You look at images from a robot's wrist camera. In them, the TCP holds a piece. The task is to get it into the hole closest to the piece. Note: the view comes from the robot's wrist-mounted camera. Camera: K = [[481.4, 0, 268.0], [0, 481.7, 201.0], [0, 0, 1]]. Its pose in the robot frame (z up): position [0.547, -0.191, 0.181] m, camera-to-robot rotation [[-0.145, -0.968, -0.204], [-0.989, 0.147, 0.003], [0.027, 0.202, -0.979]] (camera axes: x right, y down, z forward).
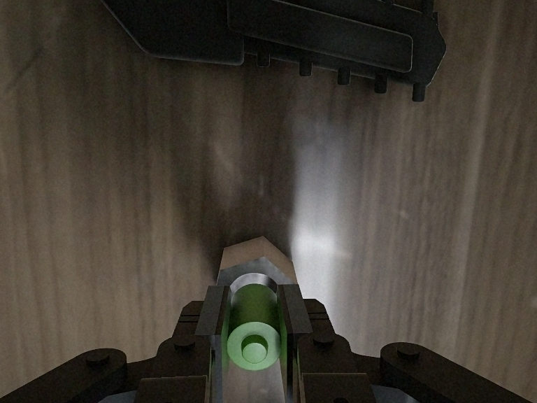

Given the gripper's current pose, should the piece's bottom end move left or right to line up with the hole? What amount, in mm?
0.2 mm left

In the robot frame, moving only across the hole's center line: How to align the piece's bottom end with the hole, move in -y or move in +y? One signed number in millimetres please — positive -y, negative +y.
-0.1

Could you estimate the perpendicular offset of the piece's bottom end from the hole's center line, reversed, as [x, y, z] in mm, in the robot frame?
[0.5, 0.1, 0.0]

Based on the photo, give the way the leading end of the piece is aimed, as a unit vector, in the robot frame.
[0.08, -0.01, -1.00]

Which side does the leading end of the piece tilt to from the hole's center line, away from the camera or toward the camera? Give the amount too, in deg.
5° toward

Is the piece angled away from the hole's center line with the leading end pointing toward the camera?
Yes

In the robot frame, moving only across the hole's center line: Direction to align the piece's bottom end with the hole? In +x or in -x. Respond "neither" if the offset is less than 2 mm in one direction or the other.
neither
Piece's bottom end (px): [254, 304]
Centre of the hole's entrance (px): [254, 298]
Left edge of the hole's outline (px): [226, 298]
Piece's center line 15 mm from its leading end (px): [254, 328]
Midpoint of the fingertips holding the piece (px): [254, 322]
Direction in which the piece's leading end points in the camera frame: [-0.03, -0.29, 0.96]
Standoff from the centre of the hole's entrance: 3.9 mm
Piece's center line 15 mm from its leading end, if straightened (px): [254, 324]
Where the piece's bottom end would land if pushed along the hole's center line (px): [254, 300]
